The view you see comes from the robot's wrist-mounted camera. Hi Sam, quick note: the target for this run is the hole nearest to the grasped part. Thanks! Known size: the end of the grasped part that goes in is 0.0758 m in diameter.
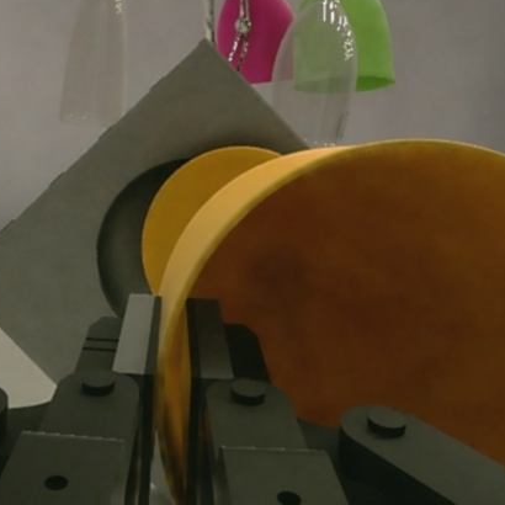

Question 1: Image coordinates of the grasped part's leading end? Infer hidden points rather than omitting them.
[241, 246]
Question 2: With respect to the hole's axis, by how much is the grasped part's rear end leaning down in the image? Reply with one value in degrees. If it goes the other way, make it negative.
-3.3
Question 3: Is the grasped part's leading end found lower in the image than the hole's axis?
No
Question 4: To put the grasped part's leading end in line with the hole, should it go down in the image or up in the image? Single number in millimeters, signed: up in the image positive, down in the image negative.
-5.3
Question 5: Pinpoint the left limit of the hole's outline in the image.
[95, 256]
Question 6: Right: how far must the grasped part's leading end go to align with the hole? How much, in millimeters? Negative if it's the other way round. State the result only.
-17.3
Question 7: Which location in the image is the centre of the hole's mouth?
[193, 255]
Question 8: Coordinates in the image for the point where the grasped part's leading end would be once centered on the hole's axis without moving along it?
[195, 260]
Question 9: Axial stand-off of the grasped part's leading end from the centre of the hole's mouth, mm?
Hard to tell when looking along the axis: about 0 to 25 mm. A side view would help.
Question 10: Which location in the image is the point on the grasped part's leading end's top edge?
[240, 146]
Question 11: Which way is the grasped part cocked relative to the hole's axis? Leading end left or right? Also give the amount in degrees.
Right, 0.3 degrees
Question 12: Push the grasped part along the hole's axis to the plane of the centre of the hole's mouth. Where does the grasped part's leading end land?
[237, 241]
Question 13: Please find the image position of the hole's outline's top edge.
[193, 158]
